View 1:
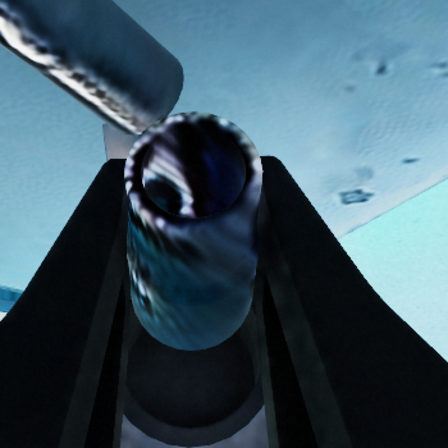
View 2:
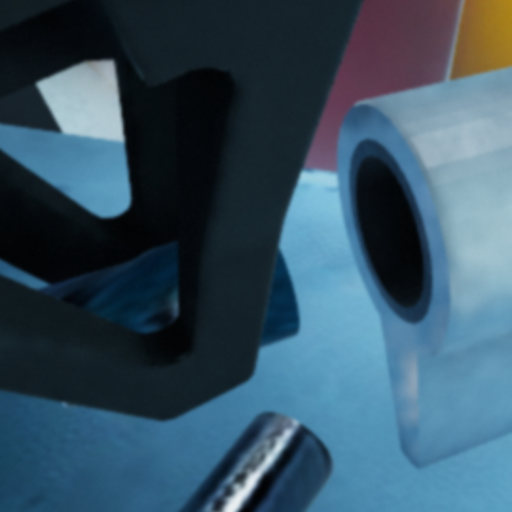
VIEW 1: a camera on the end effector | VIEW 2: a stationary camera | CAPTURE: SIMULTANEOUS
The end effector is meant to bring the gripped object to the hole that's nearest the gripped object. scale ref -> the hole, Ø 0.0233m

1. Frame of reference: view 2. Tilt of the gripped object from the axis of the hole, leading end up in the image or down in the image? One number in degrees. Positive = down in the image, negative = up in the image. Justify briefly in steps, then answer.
Leading end at x=277, y=276
20 mm back along its center line: x=140, y=320
If it were straight, that would be at x=139, y=316
The difference has a component of 4.1 px down in the image
At about 7.31 px/mm, that's 4.1 / 7.31 = 0.6 mm
Its rear end leans asin(0.6 / 20) = 2° that way, so its leading end points up in the image
Answer: -2
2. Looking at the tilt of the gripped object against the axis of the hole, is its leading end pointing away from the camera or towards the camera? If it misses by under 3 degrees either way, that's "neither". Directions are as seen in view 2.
neither
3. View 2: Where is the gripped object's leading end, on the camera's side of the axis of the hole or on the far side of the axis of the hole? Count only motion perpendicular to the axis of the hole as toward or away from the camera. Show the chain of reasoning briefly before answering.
View 2: leading end at x=277, y=276, hole at x=387, y=233
View 1: leading end at x=192, y=286, hole at x=190, y=345
Let g be the gap along the axis, d the offset away from view 2's camera, and s the offset downward in view 2
s ≈ 1.6 mm
In view 2 it looks 17.1 mm out along the axis: 0.94 g + 0.35 d = 17.1
In view 1 it looks -0.3 mm across the axis (right is positive): 0.63 d - 0.78 s = -0.3
Solving: g = 17.6 mm, d = 1.5 mm
Answer: far side
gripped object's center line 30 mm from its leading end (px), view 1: x=193, y=178
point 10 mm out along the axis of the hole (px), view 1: x=192, y=322
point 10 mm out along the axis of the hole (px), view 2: x=325, y=250
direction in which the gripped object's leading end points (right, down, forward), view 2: [0.90, -0.31, 0.30]
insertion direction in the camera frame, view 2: [0.90, -0.29, 0.32]
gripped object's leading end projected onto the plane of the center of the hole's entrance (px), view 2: x=386, y=244
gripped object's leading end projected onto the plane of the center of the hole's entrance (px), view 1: x=190, y=330
